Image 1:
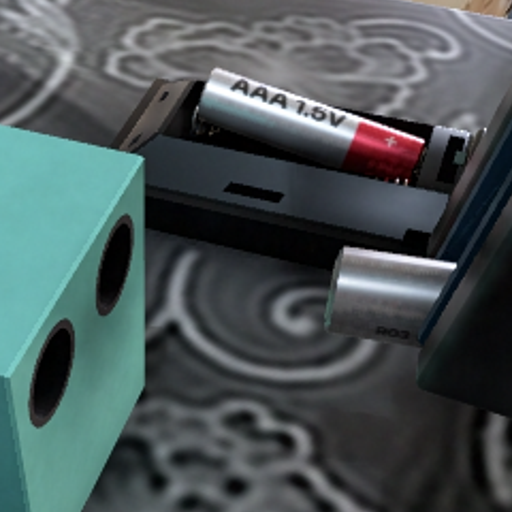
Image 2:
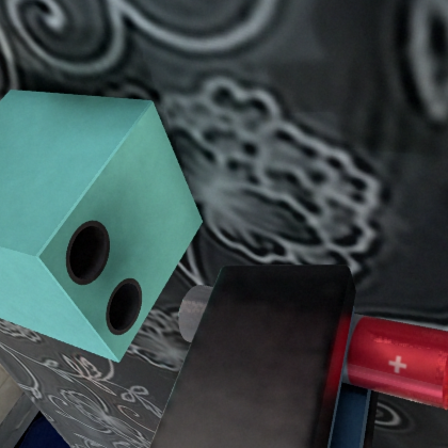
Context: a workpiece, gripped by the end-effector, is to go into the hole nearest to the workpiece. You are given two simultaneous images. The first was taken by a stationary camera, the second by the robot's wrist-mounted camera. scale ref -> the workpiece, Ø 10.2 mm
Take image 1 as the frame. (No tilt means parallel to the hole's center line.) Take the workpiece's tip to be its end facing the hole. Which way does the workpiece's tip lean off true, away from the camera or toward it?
Toward
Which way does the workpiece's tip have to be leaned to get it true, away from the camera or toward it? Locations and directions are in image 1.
Away
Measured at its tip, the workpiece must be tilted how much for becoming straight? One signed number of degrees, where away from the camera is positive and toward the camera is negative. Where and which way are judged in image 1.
+5°
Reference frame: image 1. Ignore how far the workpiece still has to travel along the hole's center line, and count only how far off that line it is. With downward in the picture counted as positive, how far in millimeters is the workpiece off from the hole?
-3.6 mm
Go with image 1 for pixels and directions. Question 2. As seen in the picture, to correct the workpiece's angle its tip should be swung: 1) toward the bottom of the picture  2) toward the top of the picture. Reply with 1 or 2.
2
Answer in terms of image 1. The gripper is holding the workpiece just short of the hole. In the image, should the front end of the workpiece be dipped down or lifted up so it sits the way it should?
up
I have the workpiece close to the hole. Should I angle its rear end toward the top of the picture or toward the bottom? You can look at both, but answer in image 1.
Bottom
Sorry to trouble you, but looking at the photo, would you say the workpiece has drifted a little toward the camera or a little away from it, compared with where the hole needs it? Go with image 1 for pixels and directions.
toward
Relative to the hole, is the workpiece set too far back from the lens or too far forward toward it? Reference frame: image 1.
Too far forward toward the lens, 4.8 mm.
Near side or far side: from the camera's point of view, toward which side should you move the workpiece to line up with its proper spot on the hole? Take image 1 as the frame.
Far side
